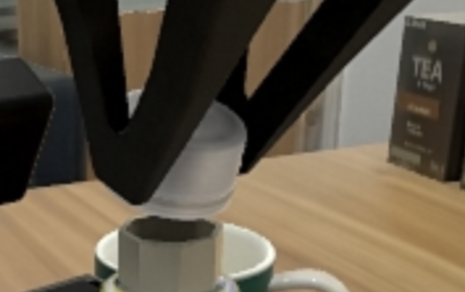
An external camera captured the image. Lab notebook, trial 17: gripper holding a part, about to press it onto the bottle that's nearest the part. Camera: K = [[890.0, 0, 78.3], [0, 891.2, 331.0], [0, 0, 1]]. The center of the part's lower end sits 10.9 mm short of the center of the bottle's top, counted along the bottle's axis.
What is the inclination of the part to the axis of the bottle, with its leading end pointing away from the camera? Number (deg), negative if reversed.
14
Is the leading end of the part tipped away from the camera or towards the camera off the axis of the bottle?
away
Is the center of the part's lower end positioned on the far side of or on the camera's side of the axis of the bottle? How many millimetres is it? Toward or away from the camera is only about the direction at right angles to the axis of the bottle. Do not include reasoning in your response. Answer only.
camera's side, 1.1 mm
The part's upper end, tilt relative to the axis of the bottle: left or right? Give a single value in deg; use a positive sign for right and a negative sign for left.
12
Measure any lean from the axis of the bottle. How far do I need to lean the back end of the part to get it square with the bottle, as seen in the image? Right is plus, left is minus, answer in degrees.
-12°
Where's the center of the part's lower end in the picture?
(165, 181)
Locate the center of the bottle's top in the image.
(170, 227)
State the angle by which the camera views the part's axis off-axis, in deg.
61 degrees
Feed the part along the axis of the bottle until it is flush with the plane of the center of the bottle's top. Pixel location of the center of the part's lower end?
(164, 229)
